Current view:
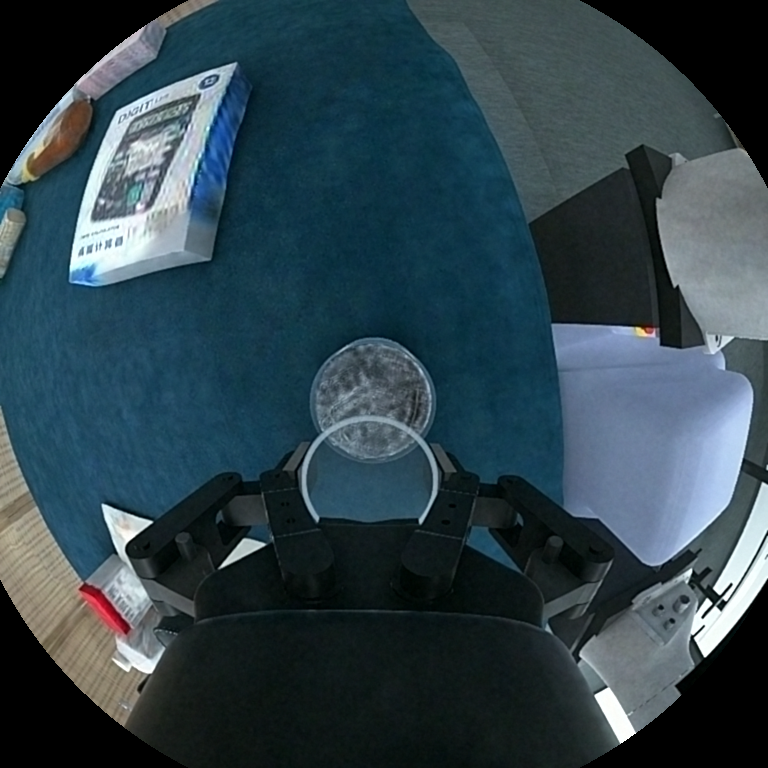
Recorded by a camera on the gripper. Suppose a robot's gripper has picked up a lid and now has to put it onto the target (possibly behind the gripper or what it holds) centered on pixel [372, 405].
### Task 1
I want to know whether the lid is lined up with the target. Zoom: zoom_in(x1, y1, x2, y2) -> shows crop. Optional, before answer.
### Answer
zoom_in(160, 250, 500, 590)
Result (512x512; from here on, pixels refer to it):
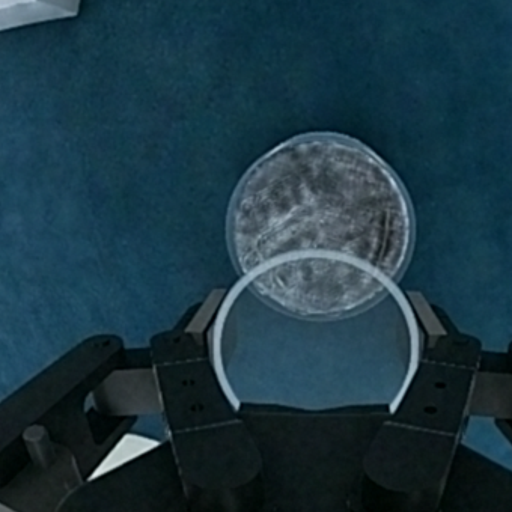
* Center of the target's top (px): (320, 234)
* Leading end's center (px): (315, 346)
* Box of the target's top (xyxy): [225, 137, 415, 321]
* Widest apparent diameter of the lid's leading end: 197 px
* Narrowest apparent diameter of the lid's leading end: 187 px
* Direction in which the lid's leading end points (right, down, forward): [-0.04, 0.06, 1.00]
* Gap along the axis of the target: 11 mm
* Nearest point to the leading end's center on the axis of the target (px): (319, 245)
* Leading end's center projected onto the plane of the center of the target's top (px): (316, 329)
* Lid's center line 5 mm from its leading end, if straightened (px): (315, 355)

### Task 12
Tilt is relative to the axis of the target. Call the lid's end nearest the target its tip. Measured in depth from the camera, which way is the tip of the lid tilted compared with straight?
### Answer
Away from the camera

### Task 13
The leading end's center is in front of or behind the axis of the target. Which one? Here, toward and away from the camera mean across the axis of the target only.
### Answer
Behind

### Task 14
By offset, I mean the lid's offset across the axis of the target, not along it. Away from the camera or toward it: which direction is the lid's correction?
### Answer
Toward the camera.
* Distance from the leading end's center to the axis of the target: 32 mm
